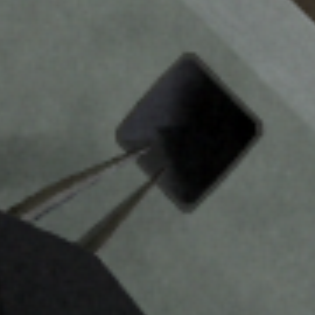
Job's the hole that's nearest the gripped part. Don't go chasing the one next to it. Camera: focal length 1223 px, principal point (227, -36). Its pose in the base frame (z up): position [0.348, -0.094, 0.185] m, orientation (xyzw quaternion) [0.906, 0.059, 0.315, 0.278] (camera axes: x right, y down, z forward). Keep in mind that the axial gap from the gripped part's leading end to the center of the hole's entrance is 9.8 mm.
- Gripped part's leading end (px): (158, 156)
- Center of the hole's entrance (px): (187, 132)
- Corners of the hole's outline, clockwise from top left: (187, 54), (262, 129), (188, 211), (116, 134)
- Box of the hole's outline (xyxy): [116, 54, 262, 211]
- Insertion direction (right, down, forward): [0.32, 0.10, 0.94]
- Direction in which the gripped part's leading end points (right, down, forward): [0.20, -0.03, 0.98]
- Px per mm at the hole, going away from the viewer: 7.8
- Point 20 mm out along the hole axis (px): (121, 137)
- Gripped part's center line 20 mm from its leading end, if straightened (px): (81, 166)
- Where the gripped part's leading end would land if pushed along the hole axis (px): (189, 152)
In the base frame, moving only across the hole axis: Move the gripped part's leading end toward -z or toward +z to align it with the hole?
-z
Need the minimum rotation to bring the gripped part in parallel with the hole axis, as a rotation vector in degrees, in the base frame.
[-5, -9, -1]
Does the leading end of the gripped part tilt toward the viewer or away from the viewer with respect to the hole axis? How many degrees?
6 degrees away
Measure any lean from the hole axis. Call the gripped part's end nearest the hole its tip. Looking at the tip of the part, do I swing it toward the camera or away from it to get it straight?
Toward
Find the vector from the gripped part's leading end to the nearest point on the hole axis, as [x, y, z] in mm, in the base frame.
[0.2, 1.8, -1.6]
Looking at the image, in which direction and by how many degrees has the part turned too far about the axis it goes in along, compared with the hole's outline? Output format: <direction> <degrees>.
clockwise 13
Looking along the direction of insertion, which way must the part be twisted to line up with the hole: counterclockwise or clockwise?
counterclockwise
